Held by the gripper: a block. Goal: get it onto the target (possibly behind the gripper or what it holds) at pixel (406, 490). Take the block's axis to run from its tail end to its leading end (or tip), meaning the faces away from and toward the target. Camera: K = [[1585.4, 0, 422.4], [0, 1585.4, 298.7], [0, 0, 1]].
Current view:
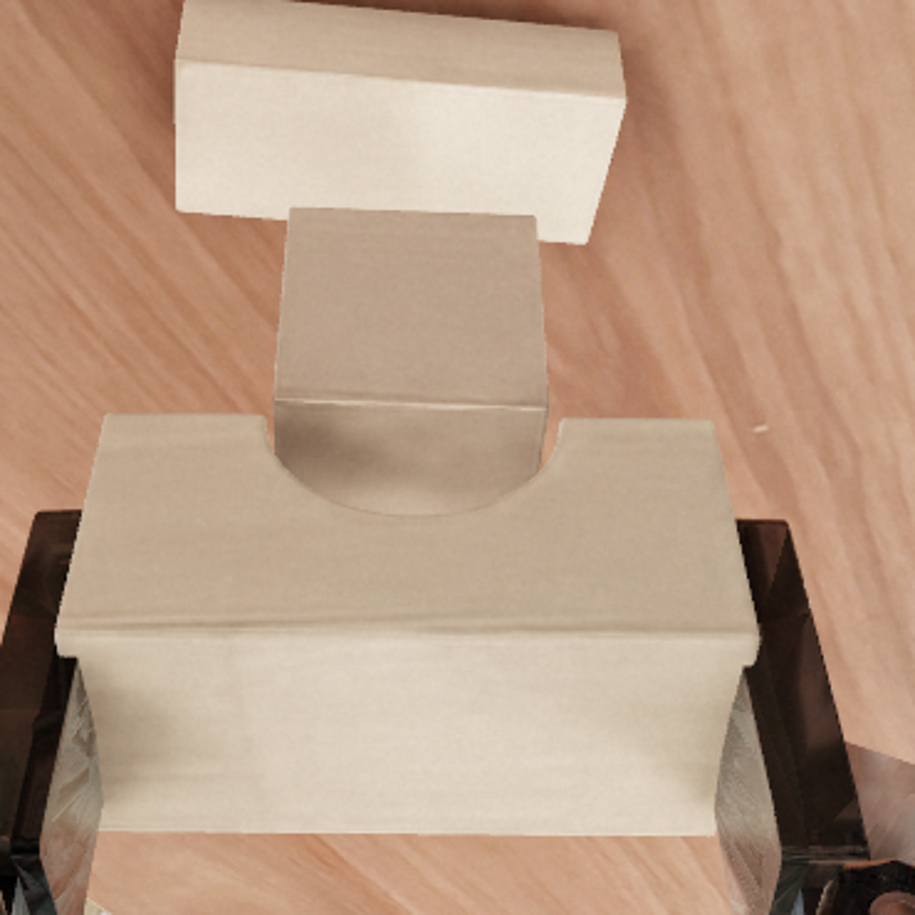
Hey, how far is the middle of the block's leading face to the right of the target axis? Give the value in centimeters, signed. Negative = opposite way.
0.0

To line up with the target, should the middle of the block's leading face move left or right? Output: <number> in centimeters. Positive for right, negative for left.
0.0

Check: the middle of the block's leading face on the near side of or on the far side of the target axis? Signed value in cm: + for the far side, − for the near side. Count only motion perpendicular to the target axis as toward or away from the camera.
-0.5

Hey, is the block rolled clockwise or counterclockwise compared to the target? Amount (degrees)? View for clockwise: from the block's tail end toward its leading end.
counterclockwise, 1°

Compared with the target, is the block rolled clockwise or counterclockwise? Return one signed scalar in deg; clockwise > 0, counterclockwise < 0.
-1

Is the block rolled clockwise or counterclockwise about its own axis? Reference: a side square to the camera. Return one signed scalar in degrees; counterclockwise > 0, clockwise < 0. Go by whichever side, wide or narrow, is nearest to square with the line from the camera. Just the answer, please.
0

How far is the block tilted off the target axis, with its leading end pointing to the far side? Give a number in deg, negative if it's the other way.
11

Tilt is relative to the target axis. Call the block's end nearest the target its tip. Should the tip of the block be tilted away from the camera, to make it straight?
No
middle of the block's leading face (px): [408, 516]
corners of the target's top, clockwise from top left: [268, 401], [553, 409], [526, 567], [276, 561]
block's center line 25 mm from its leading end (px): [407, 707]
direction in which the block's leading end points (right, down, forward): [0.00, -0.60, 0.80]
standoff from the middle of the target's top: 0.7 cm
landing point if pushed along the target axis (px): [408, 464]
